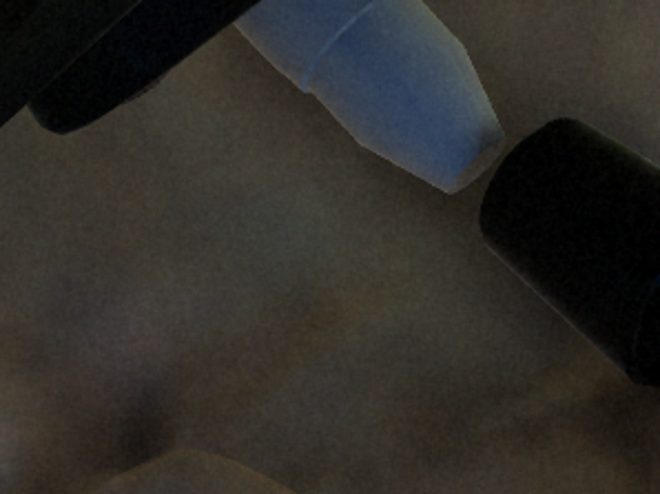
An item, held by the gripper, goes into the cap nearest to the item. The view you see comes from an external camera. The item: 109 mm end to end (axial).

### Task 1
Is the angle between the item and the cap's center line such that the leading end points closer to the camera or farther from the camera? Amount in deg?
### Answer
farther, 20 degrees

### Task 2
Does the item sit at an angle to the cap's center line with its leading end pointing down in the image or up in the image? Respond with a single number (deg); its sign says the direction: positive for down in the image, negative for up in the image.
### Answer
10

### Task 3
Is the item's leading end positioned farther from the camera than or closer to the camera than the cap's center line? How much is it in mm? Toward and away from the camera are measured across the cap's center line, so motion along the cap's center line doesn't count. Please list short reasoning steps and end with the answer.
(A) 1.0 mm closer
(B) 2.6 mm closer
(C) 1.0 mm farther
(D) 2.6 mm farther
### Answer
Leading end at (477, 166), cap at (535, 184)
Gap along the axis ≈ 6.0 mm
Pushed straight in, it lands at (518, 197)
Its miss has a component of 5.1 px closer to the camera
Scale that way ≈ 5.06 px/mm
Offset = 5.1 / 5.06 = 1.0 mm
=> A

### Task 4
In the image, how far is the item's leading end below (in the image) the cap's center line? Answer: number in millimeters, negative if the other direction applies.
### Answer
2.1

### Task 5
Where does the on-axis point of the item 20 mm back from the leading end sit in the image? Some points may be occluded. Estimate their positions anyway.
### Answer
(346, 24)

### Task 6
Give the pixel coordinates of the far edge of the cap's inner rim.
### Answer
(564, 206)

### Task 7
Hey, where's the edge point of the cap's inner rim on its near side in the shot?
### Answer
(504, 161)

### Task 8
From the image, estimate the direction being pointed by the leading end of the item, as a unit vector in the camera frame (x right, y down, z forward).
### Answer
[0.67, 0.73, -0.13]
